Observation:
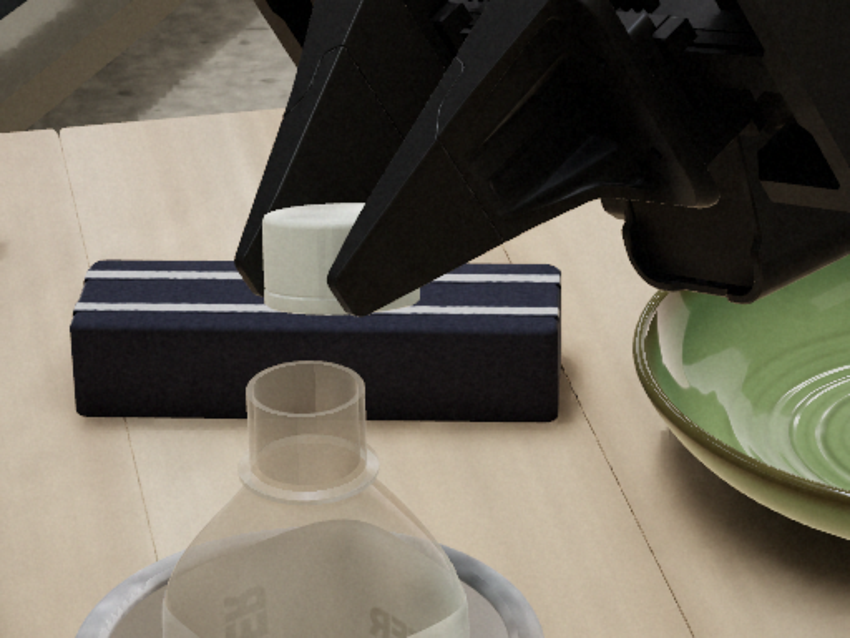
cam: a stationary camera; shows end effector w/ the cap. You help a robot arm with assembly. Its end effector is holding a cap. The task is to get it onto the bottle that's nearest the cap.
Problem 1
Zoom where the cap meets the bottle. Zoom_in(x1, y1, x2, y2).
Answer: zoom_in(260, 170, 580, 490)
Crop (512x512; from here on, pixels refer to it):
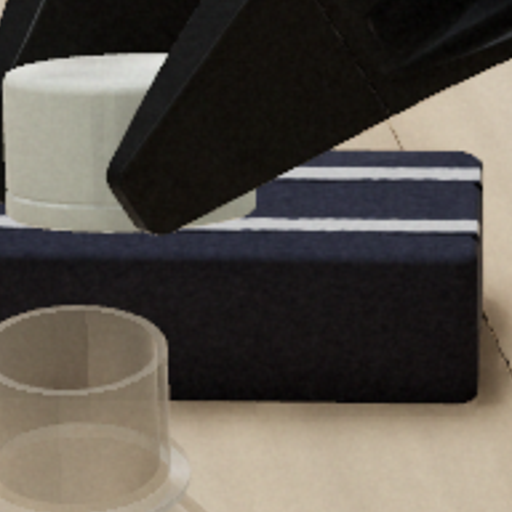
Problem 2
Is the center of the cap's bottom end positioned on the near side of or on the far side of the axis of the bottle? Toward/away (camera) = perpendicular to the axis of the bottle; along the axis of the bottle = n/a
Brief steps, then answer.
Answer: Leading end at (131, 212), bottle at (71, 349)
Gap along the axis ≈ 16.0 mm
Pushed straight on, it lands at (134, 321)
Its miss has a component of 25.8 px to the far side
Scale that way ≈ 3.55 px/mm
Offset = 25.8 / 3.55 = 7.3 mm
Answer: Far side
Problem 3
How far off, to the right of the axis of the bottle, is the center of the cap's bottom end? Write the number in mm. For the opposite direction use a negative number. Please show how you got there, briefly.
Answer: Leading end at (131, 212), bottle at (71, 349)
Gap along the axis ≈ 16.0 mm
Pushed straight on, it lands at (134, 321)
Its miss has a component of 64.0 px right
Scale that way ≈ 7.65 px/mm
Offset = 64.0 / 7.65 = 8.4 mm
Answer: 8.4
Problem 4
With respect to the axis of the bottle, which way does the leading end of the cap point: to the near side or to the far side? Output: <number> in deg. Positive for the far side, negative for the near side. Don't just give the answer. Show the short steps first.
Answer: If it were straight, the cap would be seen about 63° from end-on
It's seen about 81° from end-on
Its upper end leans 81 - 63 = 18° to the far side, so its leading end points to the near side
Answer: -18
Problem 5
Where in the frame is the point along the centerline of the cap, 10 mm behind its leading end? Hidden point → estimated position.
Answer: (128, 137)
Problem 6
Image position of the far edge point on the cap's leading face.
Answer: (129, 193)
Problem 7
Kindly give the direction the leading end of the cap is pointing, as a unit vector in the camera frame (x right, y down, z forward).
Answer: [0.03, 0.99, 0.16]
